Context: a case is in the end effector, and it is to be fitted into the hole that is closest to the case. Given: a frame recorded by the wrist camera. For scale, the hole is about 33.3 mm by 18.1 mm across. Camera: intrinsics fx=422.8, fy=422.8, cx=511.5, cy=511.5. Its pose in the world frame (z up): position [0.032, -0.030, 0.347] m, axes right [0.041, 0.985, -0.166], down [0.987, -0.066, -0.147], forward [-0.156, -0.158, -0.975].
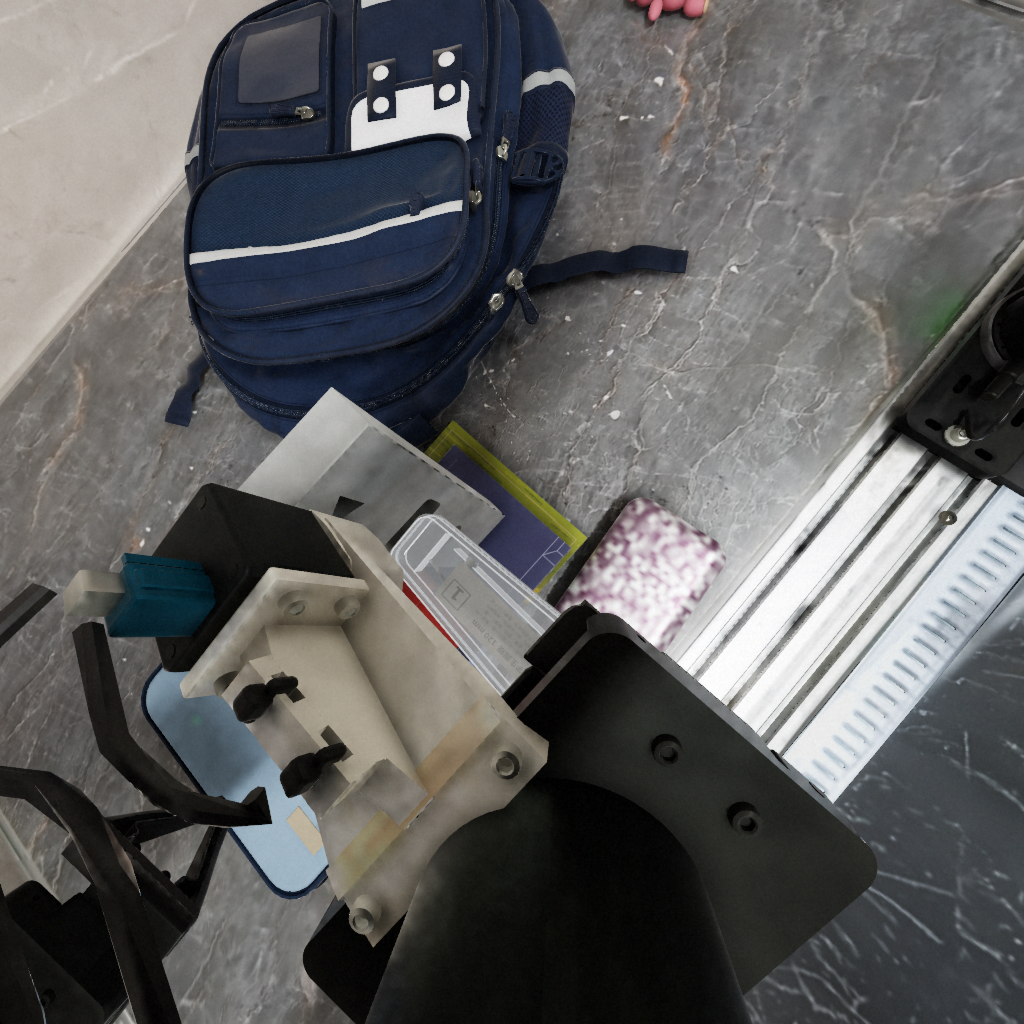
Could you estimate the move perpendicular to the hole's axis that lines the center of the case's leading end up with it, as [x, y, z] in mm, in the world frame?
[-1.6, 1.7, -2.1]
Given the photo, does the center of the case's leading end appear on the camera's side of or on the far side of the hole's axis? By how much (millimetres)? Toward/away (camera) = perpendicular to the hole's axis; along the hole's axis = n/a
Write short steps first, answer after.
Leading end at (410, 533), hole at (411, 526)
Gap along the axis ≈ 2.4 mm
Pushed straight in, it lands at (406, 529)
Its miss has a component of 1.2 px towards the camera
Scale that way ≈ 0.76 px/mm
Offset = 1.2 / 0.76 = 1.6 mm
Answer: Camera's side, 1.6 mm
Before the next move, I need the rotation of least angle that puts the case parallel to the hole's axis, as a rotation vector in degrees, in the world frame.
[0, 0, -1]
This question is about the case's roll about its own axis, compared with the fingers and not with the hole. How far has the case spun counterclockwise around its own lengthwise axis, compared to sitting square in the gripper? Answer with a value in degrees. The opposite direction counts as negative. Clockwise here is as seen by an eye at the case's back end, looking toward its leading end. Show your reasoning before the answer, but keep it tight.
Across its leading end, its midline runs from (393, 553) to (427, 512)
Square in the fingers, that would run from (393, 553) to (427, 512)
So it's rolled about 0°
Answer: 0
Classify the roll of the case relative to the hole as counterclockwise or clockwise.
Counterclockwise
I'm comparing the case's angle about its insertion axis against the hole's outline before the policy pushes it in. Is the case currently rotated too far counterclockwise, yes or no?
Yes.
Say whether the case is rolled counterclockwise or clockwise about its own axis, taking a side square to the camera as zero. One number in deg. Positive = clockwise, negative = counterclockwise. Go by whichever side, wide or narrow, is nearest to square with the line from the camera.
-19
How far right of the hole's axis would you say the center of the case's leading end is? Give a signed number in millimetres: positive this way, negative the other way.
-2.7
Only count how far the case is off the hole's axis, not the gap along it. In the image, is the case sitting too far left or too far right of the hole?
Left
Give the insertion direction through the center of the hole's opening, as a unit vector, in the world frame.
[-0.72, -0.69, 0.00]
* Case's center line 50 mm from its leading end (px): (485, 608)
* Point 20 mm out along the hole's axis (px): (440, 555)
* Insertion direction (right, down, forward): [-0.71, -0.67, 0.22]
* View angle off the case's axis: 69 degrees
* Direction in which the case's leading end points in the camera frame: [-0.72, -0.66, 0.22]
